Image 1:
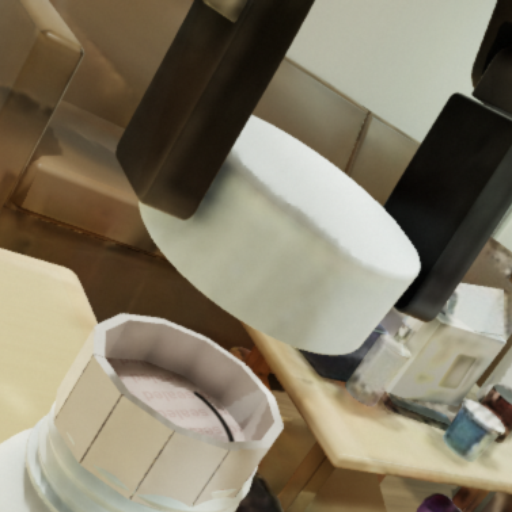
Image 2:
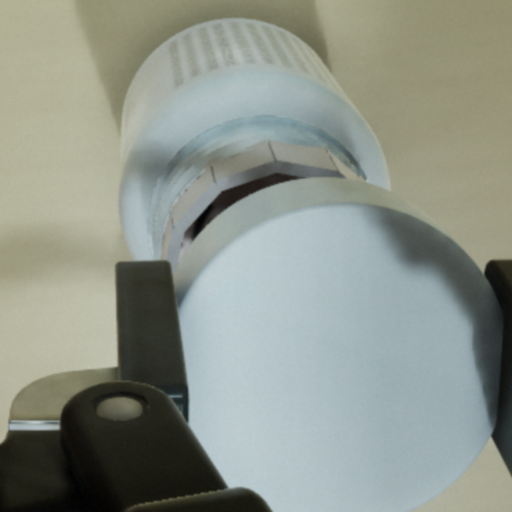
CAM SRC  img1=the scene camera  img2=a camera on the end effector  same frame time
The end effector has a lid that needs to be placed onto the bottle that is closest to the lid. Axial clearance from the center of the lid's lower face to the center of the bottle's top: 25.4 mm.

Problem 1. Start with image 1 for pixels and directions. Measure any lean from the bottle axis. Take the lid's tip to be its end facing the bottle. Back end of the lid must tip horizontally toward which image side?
Left
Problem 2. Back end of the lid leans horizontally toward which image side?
Right
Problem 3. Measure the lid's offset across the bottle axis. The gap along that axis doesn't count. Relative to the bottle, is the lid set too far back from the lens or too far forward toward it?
Too far forward toward the lens, 2.3 mm.
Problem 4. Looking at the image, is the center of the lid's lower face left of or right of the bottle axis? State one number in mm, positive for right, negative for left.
-1.1
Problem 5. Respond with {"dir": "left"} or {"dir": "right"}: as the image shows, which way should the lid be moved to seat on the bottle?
{"dir": "right"}
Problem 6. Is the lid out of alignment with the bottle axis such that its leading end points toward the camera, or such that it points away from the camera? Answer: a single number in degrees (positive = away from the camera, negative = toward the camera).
+5
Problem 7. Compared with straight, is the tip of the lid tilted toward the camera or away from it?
The tip is tilted 5° away from the camera.
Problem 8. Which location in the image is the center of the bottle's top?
[192, 377]
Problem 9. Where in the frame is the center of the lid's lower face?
[258, 263]
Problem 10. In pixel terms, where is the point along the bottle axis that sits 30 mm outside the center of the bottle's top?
[279, 242]
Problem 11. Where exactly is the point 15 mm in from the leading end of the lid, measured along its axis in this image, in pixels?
[308, 194]
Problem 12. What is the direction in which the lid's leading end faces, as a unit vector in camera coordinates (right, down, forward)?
[-0.59, 0.74, 0.32]
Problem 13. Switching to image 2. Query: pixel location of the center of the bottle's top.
[282, 275]
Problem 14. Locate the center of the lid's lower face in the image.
[318, 331]
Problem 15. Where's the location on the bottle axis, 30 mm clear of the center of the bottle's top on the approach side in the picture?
[307, 355]
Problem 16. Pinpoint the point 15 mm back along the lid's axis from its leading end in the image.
[336, 367]
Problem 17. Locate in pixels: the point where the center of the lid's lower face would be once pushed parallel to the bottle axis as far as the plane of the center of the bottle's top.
[295, 266]
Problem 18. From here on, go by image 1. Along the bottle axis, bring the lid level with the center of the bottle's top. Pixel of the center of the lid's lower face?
[184, 379]
